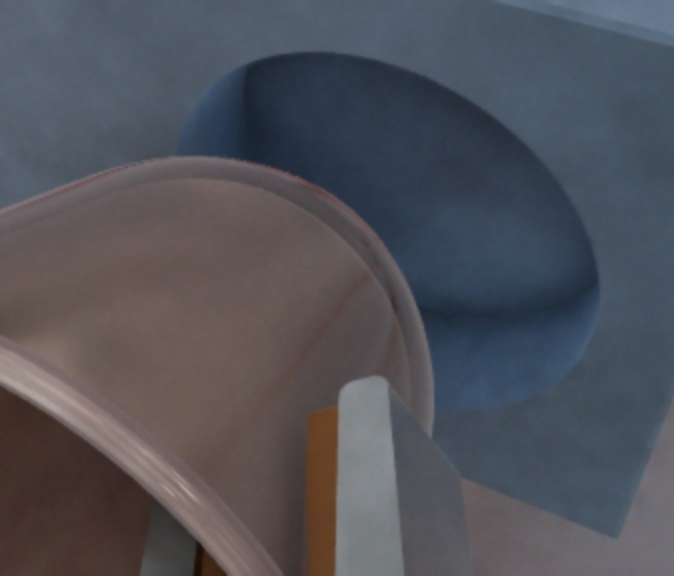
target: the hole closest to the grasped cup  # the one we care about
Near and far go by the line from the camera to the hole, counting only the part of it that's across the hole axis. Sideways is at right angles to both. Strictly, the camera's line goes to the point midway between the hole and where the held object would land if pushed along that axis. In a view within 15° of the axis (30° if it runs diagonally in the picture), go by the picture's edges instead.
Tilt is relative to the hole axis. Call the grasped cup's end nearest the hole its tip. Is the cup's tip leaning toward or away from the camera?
It's leaning away from the camera.

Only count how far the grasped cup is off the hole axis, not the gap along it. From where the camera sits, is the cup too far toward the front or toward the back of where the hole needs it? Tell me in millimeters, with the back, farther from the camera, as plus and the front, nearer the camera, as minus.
+11 mm

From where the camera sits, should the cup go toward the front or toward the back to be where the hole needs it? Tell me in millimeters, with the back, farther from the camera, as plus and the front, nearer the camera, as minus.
-11 mm

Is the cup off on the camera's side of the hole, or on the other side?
the other side

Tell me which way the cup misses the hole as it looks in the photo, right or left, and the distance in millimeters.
Left, 7 millimeters

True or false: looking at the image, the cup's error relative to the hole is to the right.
False

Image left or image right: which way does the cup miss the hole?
Image left
